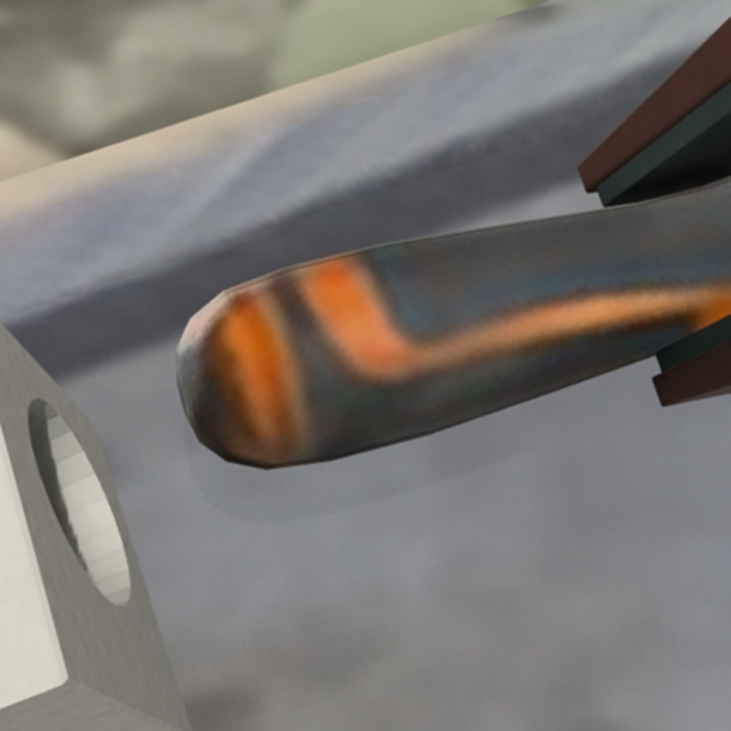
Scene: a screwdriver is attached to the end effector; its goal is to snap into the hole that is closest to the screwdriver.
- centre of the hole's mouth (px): (81, 501)
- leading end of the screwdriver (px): (181, 396)
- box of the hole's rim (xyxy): [28, 398, 130, 606]
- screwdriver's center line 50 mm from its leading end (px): (528, 308)
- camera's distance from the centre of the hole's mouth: 13.7 cm
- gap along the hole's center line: 16.4 mm
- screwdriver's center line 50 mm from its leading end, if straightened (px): (530, 240)
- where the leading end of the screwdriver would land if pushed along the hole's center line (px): (78, 443)
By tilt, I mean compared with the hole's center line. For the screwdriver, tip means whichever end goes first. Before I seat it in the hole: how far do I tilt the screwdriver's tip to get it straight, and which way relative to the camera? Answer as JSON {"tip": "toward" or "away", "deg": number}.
{"tip": "away", "deg": 10.9}
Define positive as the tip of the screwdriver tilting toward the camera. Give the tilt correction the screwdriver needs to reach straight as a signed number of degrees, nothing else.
-10.9
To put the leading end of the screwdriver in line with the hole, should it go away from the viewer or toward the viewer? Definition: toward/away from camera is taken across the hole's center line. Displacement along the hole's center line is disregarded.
toward
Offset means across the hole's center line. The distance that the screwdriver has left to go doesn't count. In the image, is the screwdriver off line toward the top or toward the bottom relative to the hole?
Toward the top
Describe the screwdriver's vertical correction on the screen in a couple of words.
Move it down
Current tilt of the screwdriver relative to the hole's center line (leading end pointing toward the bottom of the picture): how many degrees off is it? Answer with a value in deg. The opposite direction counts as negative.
-9.6
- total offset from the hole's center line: 14.8 mm
